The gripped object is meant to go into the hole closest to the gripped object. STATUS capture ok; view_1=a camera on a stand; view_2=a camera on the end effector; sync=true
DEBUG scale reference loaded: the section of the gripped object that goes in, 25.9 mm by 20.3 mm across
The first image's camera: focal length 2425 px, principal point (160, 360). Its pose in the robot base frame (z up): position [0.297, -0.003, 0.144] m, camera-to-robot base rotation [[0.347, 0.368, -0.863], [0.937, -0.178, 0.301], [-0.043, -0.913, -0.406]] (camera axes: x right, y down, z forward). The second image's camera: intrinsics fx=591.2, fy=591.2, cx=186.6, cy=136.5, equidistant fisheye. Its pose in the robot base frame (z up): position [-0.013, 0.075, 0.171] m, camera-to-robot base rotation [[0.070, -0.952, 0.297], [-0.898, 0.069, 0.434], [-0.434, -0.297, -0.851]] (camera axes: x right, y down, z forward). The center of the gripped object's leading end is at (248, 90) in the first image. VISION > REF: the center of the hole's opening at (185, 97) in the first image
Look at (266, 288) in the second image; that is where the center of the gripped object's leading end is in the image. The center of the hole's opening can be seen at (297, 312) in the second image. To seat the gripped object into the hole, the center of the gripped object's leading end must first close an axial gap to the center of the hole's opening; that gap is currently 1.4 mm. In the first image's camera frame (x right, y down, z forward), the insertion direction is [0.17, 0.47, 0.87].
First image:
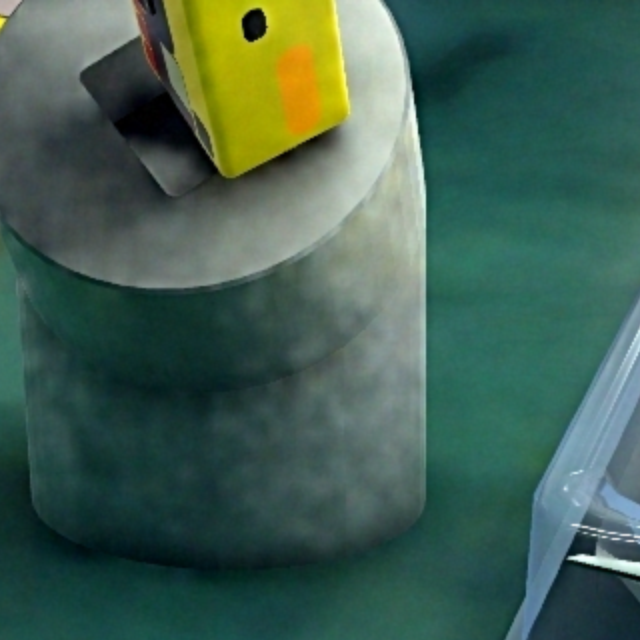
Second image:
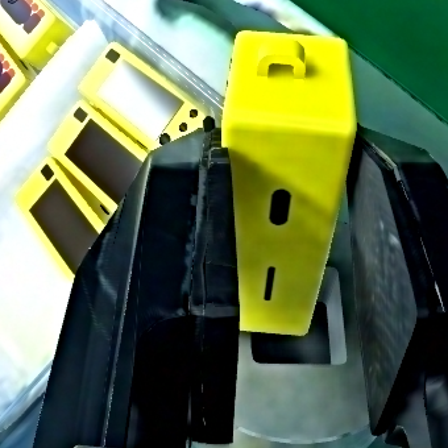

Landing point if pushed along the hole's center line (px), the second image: (265, 291)
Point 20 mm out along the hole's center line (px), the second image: (311, 260)
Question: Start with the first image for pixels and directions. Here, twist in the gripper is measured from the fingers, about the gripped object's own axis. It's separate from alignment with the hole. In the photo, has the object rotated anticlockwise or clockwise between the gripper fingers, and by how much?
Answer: It has rotated 5° clockwise between the fingers.
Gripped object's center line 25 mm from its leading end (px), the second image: (275, 218)
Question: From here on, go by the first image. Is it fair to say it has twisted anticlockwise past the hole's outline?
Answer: No
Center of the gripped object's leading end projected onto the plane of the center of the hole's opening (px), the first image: (249, 96)
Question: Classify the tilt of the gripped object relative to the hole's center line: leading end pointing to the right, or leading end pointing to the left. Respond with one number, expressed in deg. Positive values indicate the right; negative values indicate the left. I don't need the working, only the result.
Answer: -1
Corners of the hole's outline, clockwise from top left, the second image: (251, 264), (337, 266), (347, 364), (250, 363)
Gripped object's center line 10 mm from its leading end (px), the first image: (239, 48)
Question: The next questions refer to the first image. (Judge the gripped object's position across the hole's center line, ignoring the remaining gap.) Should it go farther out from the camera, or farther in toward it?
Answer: Farther out from the camera, 3 mm.
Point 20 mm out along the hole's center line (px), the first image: (162, 14)
